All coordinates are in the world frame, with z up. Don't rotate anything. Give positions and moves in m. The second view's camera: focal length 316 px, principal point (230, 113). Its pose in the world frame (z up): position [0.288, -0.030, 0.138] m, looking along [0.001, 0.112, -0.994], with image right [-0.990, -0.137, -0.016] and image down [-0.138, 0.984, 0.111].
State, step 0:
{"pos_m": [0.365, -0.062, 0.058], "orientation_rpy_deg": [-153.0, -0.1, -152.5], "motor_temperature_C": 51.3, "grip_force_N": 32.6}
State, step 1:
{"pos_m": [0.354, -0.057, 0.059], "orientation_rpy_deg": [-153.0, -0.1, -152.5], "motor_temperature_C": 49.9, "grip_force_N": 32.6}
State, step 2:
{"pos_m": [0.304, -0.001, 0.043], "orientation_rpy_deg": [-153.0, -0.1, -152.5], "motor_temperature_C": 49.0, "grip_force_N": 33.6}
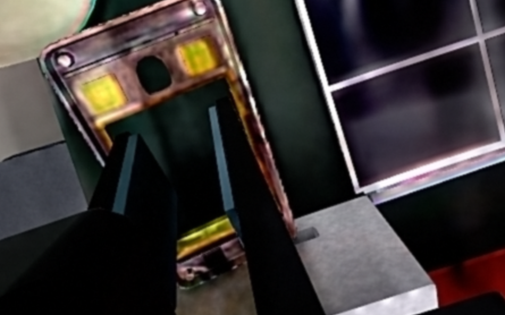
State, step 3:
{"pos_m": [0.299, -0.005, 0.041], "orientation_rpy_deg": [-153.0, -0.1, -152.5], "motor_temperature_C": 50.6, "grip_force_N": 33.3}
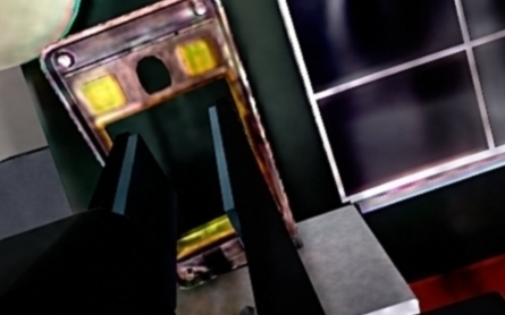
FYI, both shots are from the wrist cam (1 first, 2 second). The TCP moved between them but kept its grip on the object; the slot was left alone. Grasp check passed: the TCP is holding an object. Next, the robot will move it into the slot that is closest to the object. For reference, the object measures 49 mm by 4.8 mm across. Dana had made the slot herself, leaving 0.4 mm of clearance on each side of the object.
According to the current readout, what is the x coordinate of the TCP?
0.299 m
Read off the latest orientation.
[-153.0, -0.1, -152.5]
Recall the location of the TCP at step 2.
[0.304, -0.001, 0.043]
